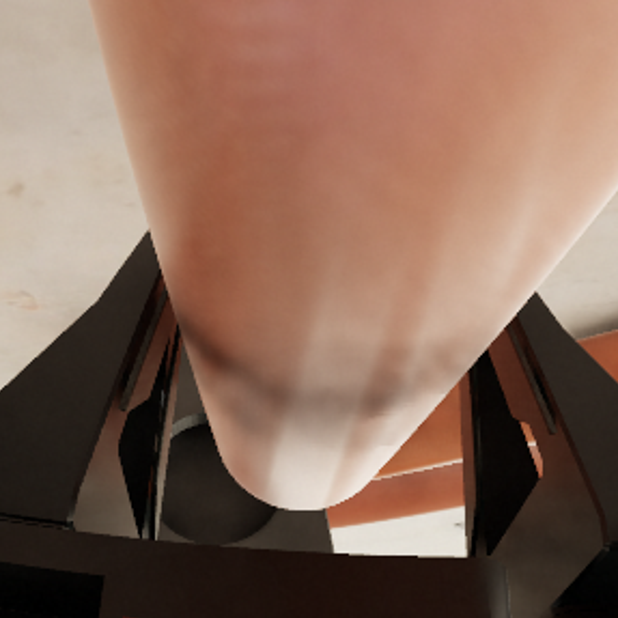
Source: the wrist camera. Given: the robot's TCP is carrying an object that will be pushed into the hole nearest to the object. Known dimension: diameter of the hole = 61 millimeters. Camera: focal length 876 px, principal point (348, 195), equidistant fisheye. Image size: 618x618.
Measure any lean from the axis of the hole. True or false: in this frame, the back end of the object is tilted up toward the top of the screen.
False
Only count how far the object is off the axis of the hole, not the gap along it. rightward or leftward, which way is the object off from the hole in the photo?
rightward
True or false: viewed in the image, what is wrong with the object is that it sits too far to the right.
True
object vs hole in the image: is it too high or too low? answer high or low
low
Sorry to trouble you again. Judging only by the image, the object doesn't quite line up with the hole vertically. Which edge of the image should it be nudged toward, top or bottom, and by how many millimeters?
Top, 6.2 mm
